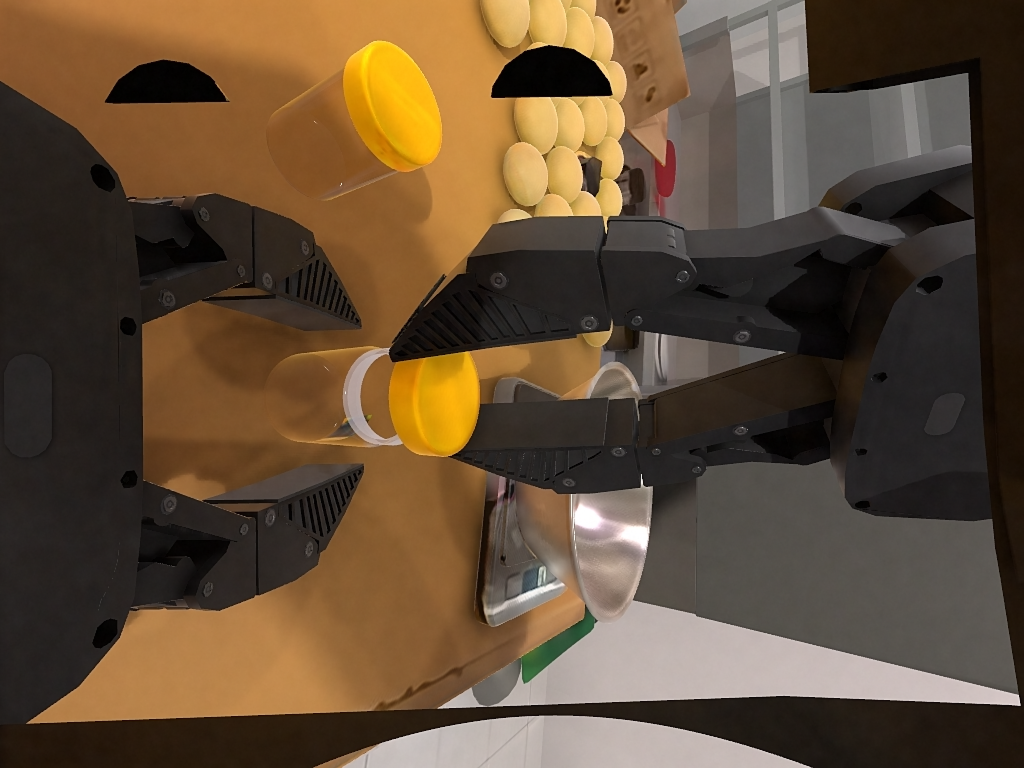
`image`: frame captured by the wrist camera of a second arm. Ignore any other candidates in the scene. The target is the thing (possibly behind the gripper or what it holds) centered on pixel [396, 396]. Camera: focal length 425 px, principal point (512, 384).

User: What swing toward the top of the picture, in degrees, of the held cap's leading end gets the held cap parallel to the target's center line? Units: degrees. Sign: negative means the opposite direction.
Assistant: -1
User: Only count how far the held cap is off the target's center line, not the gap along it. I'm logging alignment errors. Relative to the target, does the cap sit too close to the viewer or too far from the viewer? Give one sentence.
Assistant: It sits too far from the viewer.
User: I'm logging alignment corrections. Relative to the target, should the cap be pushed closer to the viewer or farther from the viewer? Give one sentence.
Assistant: It should be pushed closer to the viewer.
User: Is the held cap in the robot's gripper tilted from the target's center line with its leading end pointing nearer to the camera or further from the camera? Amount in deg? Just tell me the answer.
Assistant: 6° nearer
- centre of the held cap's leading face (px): (426, 396)
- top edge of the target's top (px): (396, 347)
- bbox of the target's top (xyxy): [356, 347, 429, 444]
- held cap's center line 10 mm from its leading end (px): (448, 396)
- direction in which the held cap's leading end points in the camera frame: [-0.90, 0.01, 0.43]
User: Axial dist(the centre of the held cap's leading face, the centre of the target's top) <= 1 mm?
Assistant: no
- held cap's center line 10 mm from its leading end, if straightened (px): (446, 395)
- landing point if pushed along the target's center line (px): (400, 396)
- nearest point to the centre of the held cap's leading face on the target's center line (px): (422, 395)
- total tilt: 6°
